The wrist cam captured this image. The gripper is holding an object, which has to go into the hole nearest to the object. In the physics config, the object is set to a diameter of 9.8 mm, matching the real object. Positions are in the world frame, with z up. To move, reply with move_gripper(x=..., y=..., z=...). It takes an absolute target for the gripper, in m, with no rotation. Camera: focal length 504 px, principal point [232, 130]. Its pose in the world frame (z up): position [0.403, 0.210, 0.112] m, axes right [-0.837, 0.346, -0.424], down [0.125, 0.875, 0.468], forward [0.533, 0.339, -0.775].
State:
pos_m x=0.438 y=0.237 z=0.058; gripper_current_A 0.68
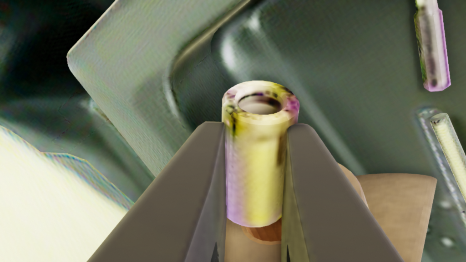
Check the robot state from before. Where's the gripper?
x=0.438 y=0.237 z=0.058
